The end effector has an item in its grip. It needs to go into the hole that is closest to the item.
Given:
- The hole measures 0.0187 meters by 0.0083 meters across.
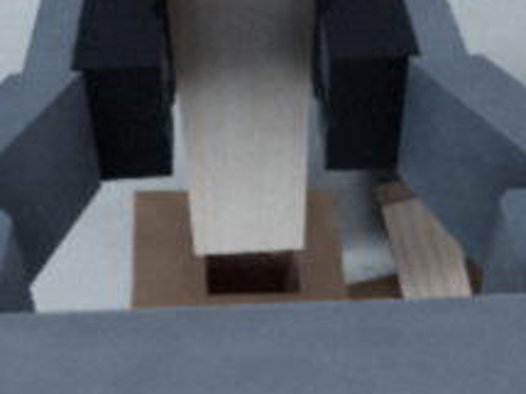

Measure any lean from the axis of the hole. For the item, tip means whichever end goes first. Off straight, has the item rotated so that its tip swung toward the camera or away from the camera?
Toward the camera

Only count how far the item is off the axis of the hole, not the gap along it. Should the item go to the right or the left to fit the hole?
It should go to the right.

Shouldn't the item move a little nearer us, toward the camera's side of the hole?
No

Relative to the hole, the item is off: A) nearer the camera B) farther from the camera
A

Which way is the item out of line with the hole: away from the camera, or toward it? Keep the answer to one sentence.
It is out of line toward the camera.

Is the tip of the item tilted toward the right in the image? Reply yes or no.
yes
